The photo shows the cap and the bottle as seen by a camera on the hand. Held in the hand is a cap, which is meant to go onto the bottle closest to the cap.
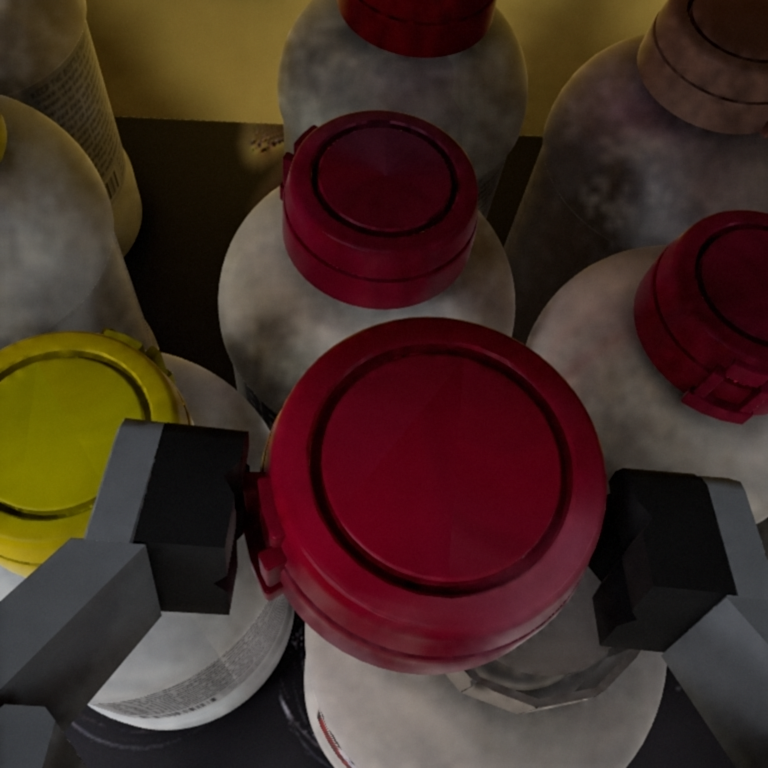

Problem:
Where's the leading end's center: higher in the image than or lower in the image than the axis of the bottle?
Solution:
higher

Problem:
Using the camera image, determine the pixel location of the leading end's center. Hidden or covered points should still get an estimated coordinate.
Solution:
[413, 508]

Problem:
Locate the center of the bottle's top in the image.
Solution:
[539, 578]

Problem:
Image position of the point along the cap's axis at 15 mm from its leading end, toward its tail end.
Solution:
[430, 470]

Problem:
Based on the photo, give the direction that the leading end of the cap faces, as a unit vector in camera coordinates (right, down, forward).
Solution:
[-0.10, 0.44, 0.89]

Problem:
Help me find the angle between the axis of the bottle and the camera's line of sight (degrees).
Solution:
21°

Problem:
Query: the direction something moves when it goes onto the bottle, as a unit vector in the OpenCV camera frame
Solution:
[-0.09, 0.45, 0.89]

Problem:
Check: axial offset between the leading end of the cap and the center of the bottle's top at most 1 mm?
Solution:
no

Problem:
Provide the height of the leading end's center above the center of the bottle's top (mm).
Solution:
26.4 mm

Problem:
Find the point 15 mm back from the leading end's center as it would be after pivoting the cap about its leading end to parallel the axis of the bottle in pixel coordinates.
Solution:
[428, 469]

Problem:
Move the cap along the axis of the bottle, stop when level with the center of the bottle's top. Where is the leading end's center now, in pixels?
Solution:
[393, 556]
